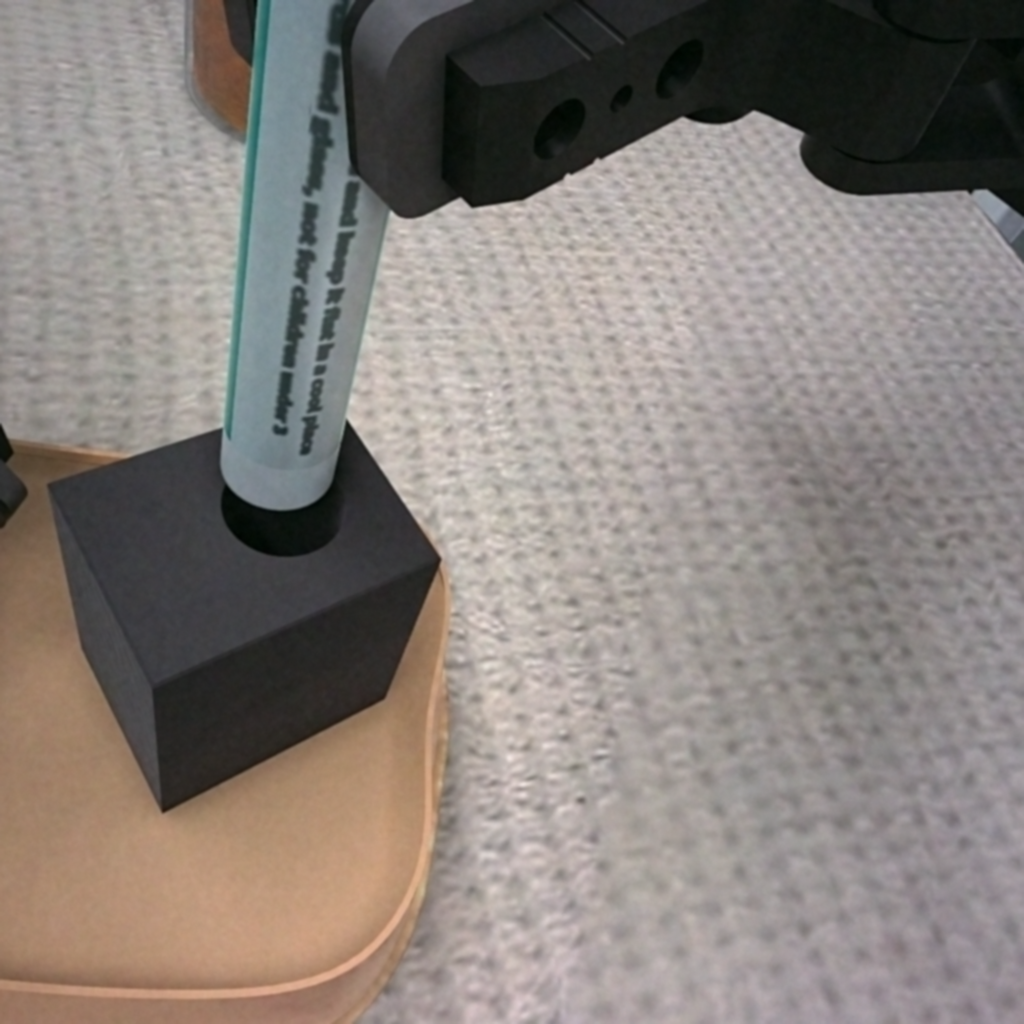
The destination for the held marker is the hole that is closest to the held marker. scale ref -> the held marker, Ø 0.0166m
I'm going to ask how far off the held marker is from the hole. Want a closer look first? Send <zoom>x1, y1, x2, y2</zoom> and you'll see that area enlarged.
<zoom>60, 170, 550, 660</zoom>
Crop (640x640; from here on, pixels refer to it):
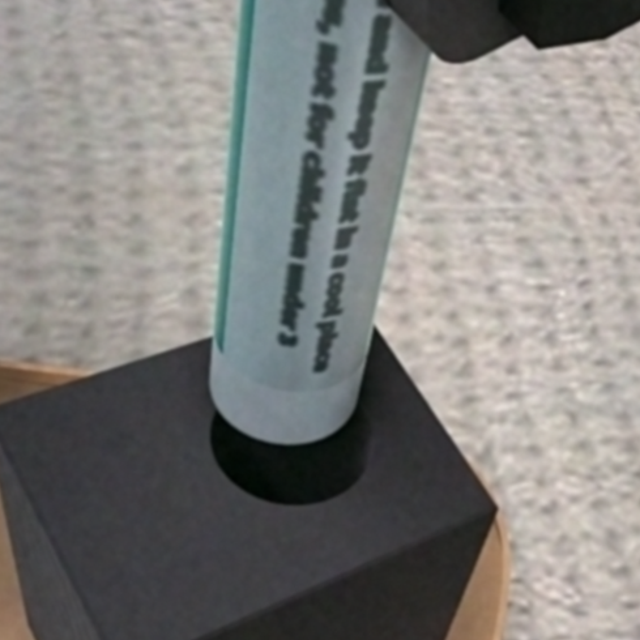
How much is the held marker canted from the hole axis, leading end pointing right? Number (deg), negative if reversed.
-0.9
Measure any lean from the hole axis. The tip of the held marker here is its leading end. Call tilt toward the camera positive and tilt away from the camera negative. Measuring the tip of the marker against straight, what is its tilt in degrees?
+2.8°
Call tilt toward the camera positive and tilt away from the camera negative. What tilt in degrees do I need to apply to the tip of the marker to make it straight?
-2.8°
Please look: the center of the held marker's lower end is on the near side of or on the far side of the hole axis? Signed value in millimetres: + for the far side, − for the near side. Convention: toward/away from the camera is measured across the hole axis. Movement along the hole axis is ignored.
+6.1
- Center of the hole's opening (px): [293, 437]
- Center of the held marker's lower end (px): [284, 388]
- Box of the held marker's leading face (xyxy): [209, 334, 356, 446]
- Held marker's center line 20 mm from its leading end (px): [302, 268]
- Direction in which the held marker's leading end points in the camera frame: [-0.28, 0.59, 0.76]
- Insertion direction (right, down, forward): [-0.27, 0.55, 0.79]
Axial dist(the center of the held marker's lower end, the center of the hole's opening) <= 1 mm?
Yes
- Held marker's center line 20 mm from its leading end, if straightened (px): [298, 274]
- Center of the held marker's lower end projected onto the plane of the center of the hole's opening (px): [283, 392]
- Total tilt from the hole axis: 3.0°
